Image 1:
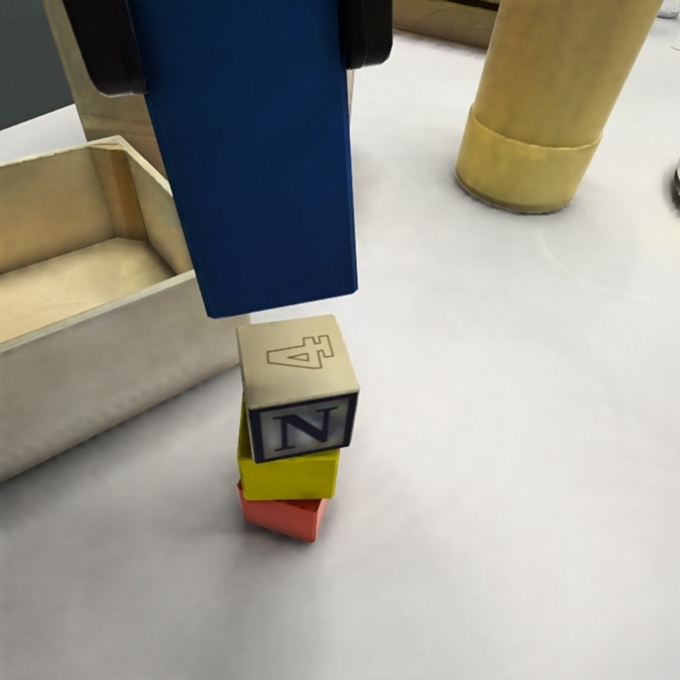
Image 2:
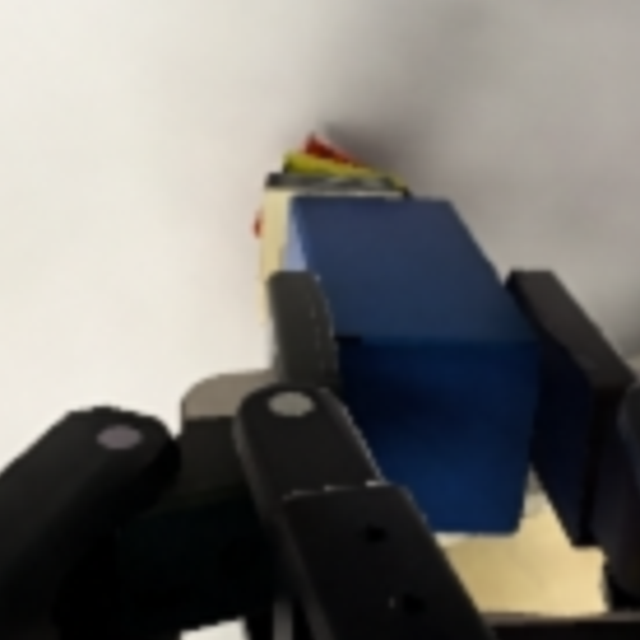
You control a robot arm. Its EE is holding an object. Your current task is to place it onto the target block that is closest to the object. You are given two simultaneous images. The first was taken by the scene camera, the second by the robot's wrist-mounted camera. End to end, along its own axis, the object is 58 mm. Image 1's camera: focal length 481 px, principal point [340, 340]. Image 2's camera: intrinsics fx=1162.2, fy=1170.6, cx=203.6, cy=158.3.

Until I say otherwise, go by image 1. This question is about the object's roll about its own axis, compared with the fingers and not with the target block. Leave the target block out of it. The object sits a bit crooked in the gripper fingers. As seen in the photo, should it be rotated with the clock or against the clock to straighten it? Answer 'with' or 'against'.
against
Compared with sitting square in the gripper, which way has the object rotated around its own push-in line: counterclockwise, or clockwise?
It has rotated clockwise, by 3 degrees.
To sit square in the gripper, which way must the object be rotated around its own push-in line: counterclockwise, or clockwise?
It must be rotated counterclockwise, by 3 degrees.
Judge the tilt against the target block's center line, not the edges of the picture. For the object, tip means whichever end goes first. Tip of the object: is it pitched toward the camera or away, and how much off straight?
Toward, 10°
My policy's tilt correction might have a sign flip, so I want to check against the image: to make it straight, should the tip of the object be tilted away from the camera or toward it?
The tip should be tilted away from the camera.
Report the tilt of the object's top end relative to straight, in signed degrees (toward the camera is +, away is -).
-10°
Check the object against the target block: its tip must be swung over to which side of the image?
Left
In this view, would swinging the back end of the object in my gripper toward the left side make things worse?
Yes
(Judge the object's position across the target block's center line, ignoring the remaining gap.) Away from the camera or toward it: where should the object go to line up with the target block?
Away from it
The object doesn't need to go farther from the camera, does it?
Yes, it does.
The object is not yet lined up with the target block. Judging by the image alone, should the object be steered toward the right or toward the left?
Toward the right
